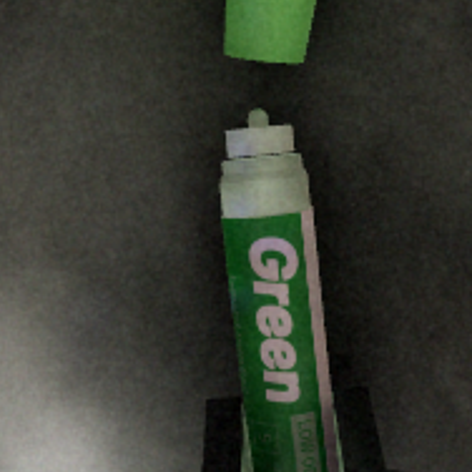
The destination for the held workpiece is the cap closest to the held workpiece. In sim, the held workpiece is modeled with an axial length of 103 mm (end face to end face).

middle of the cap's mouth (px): (264, 57)
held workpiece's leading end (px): (256, 108)
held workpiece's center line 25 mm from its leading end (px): (269, 237)
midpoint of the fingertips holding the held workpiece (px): (292, 431)
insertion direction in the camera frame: [0.12, -0.97, -0.21]
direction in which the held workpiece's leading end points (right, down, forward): [-0.09, -0.99, -0.04]
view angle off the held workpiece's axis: 87.8°
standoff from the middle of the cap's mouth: 10 mm
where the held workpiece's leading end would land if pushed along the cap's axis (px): (262, 57)

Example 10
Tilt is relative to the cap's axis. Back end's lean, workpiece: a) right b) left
a

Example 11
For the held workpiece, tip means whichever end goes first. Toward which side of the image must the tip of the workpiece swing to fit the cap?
Right

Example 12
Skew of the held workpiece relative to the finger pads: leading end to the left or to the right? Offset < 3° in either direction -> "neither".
neither

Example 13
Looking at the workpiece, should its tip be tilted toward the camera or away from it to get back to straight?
toward

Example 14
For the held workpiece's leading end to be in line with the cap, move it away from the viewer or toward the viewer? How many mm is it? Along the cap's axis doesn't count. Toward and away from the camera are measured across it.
Can't tell exactly from this view: somewhere between 7 mm toward and 14 mm away. I'd look again from closer, or from another side.
